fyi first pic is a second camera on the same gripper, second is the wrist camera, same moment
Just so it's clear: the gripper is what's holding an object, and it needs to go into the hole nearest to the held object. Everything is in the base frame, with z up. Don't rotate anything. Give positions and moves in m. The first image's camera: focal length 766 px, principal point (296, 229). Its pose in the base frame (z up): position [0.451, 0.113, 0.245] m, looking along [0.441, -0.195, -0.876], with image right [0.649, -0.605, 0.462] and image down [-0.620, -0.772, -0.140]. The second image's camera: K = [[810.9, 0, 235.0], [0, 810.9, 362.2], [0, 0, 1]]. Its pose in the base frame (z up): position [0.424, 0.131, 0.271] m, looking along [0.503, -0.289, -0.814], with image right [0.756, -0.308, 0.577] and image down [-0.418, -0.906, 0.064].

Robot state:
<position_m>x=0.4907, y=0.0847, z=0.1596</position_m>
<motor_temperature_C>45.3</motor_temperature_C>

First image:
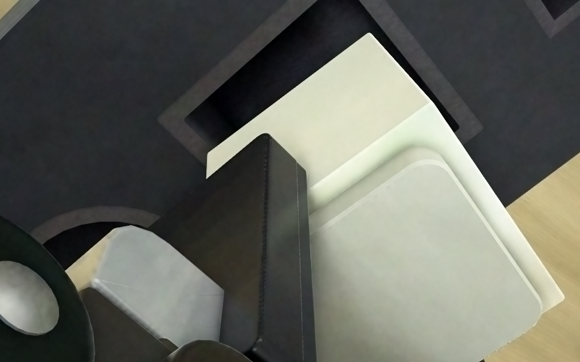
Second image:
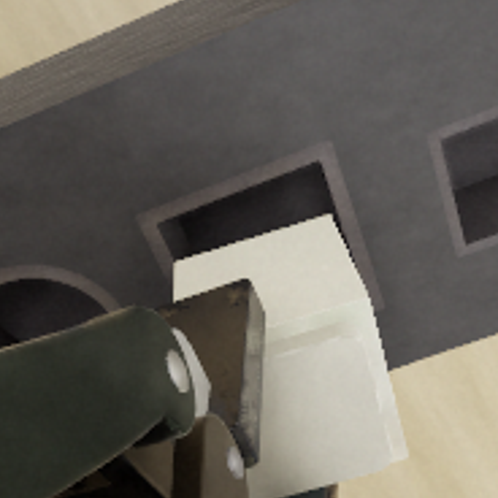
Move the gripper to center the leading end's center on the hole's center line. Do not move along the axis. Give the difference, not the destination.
x=0.0002, y=0.0004, z=0.0003
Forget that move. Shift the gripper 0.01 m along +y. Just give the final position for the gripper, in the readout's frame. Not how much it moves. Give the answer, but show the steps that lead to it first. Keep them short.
Now at x=0.4907, y=0.0847, z=0.1596
Move by x=0.0000, y=0.0100, z=0.0000
x: 0.4907 + 0.0000 = 0.4907
y: 0.0847 + 0.0100 = 0.0947
z: 0.1596 + 0.0000 = 0.1596
So: x=0.4907, y=0.0947, z=0.1596
